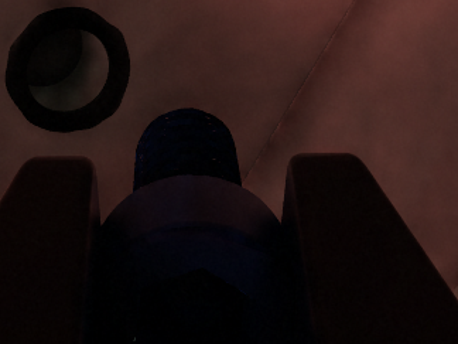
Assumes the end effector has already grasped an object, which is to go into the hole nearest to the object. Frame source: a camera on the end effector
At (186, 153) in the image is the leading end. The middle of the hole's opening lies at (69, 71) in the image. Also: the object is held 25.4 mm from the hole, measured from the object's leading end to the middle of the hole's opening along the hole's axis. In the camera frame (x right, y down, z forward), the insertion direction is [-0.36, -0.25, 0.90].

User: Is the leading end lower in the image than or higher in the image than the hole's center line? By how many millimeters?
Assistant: Lower, 0.4 mm
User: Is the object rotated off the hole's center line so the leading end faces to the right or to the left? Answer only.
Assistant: Right
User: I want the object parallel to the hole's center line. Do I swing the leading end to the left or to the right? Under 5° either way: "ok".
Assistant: Left
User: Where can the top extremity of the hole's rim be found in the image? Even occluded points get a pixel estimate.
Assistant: (68, 28)
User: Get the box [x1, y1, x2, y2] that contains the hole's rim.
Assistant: [27, 28, 110, 113]
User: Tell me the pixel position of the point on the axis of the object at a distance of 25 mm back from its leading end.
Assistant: (193, 303)
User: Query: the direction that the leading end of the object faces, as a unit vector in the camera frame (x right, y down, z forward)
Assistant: [-0.01, -0.27, 0.96]
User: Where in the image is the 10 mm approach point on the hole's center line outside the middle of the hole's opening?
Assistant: (99, 99)
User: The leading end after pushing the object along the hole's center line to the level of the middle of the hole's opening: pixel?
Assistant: (92, 72)
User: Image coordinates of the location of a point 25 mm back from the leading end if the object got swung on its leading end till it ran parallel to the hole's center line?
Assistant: (340, 286)
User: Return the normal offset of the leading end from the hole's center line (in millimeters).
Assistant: 2.5 mm
